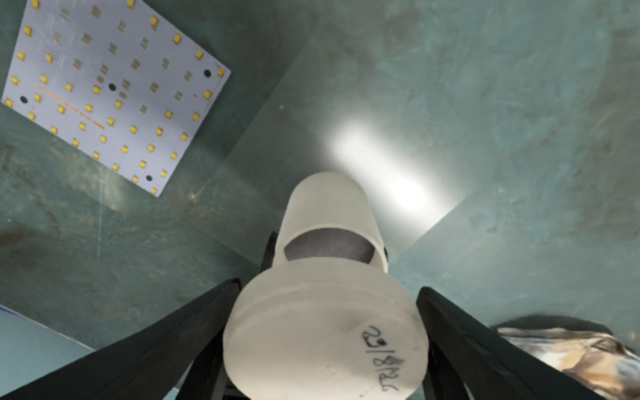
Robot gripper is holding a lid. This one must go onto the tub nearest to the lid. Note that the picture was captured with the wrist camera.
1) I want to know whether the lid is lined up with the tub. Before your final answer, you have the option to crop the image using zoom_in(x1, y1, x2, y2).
zoom_in(220, 140, 480, 400)
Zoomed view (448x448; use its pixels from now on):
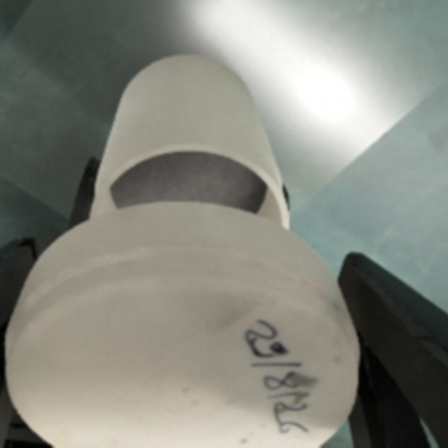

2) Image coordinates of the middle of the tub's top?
(189, 231)

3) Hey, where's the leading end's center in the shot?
(180, 319)

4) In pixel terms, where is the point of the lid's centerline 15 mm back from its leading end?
(180, 396)

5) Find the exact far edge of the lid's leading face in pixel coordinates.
(182, 406)

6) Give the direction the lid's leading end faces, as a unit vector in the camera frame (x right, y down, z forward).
[0.03, -0.49, 0.87]

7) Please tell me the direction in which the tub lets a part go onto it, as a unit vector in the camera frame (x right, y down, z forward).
[0.02, -0.41, 0.91]

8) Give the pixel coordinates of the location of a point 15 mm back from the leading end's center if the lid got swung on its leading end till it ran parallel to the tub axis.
(180, 392)

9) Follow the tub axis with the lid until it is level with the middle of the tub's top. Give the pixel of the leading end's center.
(180, 217)

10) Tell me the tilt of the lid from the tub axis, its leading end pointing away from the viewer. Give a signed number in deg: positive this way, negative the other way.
-5

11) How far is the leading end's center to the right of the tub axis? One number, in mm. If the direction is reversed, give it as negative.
-2

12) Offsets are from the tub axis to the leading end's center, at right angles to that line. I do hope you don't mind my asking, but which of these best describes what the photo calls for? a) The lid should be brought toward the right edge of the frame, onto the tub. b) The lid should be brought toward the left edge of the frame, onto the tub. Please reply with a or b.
a

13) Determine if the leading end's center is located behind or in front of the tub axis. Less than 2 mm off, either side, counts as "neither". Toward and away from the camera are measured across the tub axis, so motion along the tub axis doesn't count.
In front
